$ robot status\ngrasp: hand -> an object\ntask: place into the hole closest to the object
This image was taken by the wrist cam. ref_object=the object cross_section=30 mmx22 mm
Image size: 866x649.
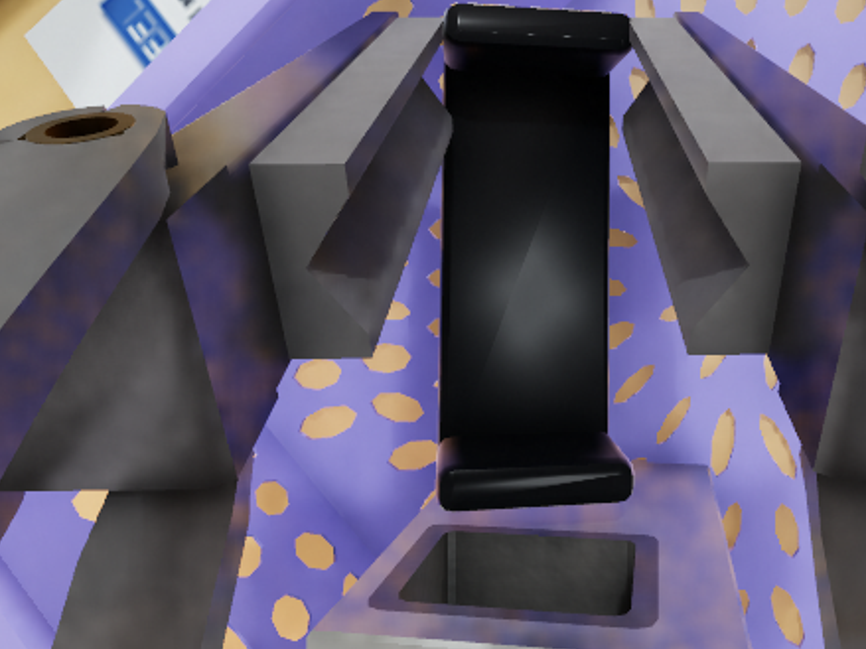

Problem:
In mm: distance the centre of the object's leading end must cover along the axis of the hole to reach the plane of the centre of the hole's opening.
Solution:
7 mm
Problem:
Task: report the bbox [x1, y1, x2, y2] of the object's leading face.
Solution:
[435, 460, 636, 517]
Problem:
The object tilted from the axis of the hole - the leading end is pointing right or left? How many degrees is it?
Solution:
Left, 1°
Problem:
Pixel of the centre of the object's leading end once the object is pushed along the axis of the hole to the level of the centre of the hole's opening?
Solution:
(529, 529)
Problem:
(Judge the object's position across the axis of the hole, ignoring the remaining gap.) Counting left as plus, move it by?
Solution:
1 mm
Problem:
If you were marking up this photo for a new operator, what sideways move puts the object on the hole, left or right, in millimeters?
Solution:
Left, 1 mm
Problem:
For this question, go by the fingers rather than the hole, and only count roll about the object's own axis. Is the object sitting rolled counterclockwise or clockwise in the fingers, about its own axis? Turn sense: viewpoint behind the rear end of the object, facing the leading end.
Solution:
Counterclockwise
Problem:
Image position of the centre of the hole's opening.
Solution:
(525, 568)
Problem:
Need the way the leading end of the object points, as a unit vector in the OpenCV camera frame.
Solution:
[-0.01, 1.00, -0.05]
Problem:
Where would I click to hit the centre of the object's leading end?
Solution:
(529, 485)
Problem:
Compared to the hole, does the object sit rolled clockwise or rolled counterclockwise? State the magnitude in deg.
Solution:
Counterclockwise, 17°
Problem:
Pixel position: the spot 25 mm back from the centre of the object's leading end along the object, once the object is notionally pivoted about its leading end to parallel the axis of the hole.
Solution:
(529, 330)
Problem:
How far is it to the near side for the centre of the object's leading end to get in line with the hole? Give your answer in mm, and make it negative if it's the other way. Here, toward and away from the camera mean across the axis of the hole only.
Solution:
13
